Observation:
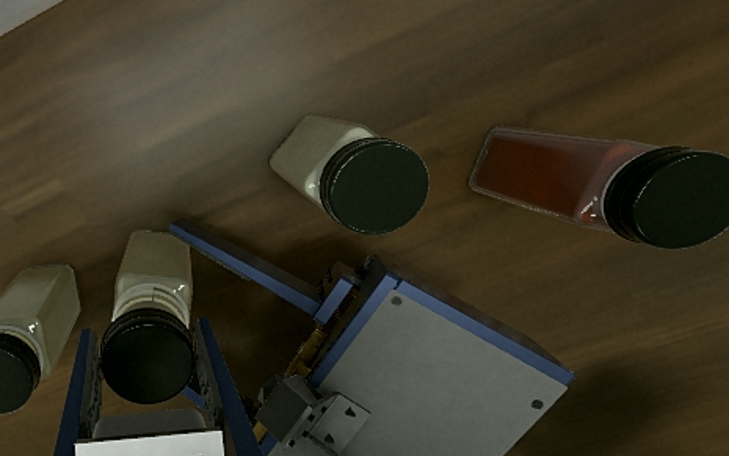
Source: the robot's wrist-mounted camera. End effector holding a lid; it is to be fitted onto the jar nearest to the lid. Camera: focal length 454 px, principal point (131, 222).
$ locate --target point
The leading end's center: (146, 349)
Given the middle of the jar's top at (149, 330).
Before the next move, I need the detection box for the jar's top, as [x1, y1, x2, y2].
[112, 297, 186, 363]
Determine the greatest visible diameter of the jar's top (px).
74 px
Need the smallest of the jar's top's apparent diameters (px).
65 px
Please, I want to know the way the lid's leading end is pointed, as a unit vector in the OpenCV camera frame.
[-0.02, -0.27, 0.96]
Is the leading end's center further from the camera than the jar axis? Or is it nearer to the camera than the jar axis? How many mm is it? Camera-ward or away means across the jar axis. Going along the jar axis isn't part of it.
nearer, 0.7 mm
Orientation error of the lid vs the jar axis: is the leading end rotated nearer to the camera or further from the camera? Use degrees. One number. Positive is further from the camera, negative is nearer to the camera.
1
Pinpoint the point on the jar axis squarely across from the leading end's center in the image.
(146, 350)
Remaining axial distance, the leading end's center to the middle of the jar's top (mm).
17.5 mm
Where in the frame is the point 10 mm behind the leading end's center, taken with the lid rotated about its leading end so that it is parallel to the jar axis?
(145, 362)
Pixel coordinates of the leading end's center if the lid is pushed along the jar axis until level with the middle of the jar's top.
(149, 329)
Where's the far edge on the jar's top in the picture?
(145, 362)
